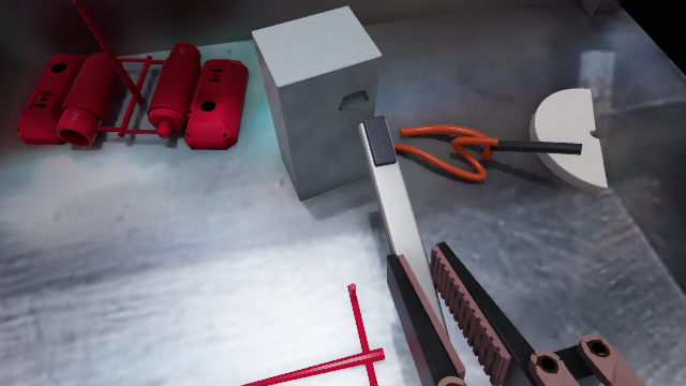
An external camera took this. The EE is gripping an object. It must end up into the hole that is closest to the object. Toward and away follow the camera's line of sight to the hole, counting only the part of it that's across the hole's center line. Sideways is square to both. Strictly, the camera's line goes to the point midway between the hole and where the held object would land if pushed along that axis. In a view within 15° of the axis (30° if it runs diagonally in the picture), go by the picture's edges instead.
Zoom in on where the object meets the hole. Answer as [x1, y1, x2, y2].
[320, 60, 480, 220]
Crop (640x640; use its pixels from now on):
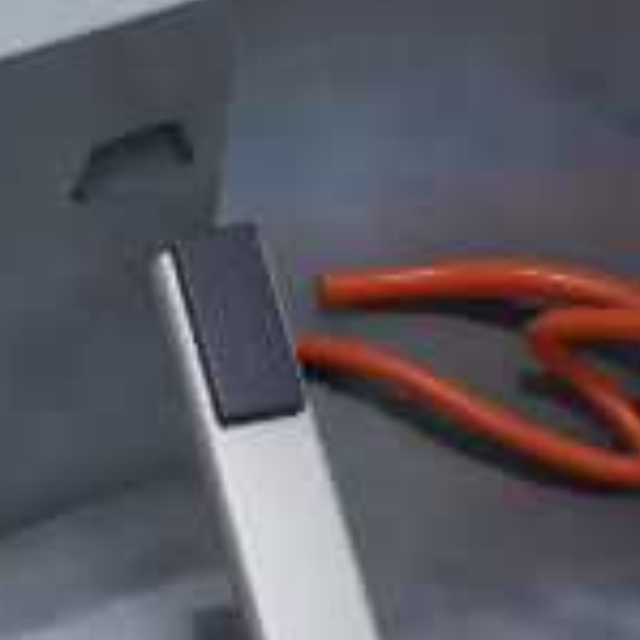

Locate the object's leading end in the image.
(205, 243)

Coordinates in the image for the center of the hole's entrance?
(133, 162)

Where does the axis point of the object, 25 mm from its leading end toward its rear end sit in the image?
(252, 406)

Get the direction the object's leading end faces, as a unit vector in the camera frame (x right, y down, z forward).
[-0.22, -0.92, 0.32]

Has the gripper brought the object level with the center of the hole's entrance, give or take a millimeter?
No

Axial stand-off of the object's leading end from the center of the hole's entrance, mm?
14.1 mm

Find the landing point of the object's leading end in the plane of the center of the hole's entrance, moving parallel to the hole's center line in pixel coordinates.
(162, 171)

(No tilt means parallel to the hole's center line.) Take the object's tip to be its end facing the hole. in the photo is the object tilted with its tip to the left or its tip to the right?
right

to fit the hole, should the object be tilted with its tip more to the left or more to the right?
left

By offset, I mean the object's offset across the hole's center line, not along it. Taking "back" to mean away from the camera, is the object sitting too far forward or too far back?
too far back

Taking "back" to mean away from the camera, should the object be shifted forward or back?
forward

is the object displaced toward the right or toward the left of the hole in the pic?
toward the right

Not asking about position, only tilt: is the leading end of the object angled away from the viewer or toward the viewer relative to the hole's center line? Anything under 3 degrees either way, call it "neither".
Toward

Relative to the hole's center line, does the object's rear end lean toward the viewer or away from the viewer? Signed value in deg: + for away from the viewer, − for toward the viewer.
5
